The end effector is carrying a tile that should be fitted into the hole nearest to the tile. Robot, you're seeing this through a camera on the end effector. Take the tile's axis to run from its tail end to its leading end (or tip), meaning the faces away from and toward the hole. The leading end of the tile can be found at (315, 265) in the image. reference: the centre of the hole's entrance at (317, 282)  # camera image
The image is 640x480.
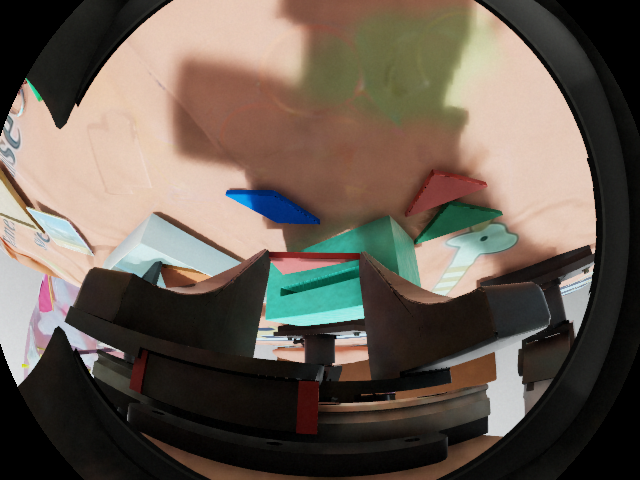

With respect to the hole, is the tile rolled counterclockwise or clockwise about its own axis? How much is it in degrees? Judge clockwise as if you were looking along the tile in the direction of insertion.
clockwise, 7°

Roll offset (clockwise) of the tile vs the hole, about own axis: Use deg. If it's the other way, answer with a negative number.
7

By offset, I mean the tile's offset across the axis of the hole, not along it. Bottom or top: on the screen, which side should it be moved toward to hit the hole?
bottom

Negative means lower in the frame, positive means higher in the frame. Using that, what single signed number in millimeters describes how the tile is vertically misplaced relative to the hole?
+11.9 mm

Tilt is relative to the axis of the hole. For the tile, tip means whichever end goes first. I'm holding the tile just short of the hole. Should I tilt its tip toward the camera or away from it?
Away from the camera.
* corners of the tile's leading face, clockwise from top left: (283, 270), (360, 253), (360, 259), (283, 274)
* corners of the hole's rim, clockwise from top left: (280, 287), (366, 263), (367, 275), (280, 296)
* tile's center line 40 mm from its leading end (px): (271, 255)
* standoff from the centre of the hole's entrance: 8.0 mm
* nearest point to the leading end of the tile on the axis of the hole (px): (310, 280)
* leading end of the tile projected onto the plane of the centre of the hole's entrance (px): (322, 268)
